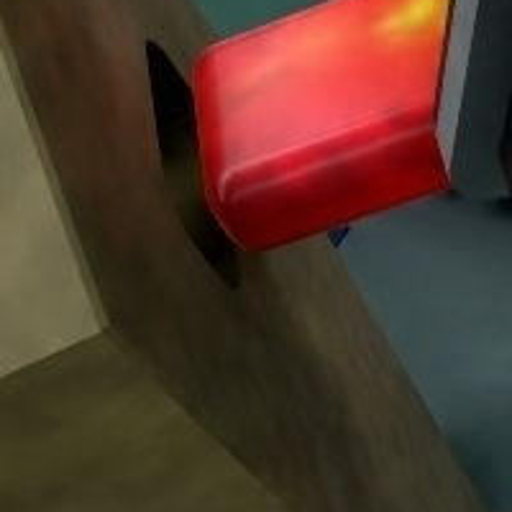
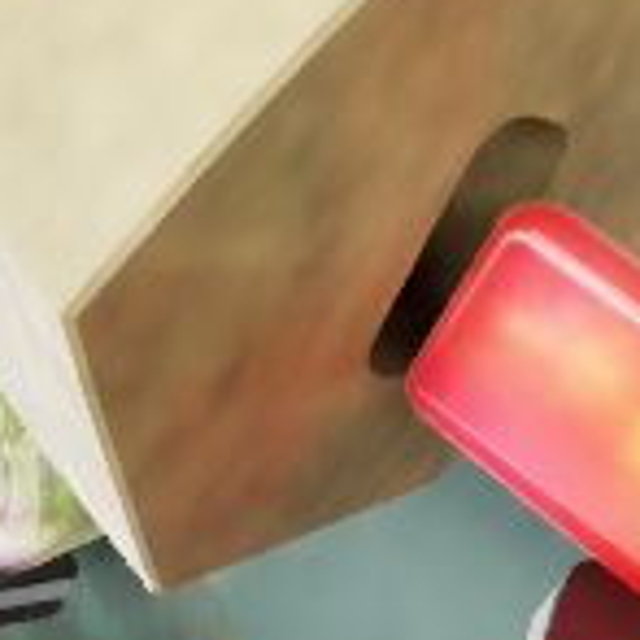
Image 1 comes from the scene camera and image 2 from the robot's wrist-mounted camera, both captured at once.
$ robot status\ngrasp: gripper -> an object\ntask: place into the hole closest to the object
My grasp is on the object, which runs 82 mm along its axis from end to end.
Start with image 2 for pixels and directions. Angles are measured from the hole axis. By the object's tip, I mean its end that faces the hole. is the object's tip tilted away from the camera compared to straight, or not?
no
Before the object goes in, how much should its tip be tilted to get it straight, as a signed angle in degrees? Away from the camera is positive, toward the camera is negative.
+7.3°
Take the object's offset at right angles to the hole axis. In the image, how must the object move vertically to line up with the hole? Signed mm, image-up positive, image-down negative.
+2.8 mm
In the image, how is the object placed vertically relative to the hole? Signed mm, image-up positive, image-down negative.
-2.8 mm
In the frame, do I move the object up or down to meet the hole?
up
